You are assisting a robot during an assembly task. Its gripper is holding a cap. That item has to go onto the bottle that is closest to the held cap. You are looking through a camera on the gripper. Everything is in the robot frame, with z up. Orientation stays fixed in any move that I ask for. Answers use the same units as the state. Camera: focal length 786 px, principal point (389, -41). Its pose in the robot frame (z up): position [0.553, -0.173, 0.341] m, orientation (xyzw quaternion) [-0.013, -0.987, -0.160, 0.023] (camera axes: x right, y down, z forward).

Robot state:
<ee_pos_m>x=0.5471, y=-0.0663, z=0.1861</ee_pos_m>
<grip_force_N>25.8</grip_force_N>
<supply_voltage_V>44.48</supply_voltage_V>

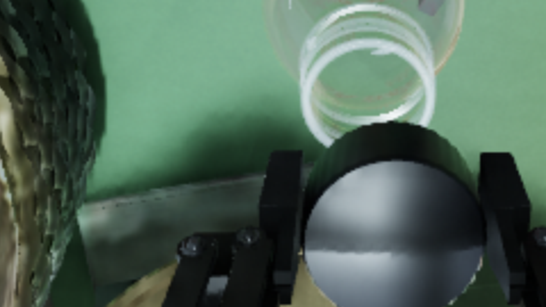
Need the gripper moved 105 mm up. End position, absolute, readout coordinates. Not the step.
x=0.5471, y=-0.0663, z=0.2911
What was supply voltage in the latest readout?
44.48 V
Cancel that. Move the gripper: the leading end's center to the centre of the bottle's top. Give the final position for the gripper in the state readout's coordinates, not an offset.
x=0.5513, y=-0.0833, z=0.1695
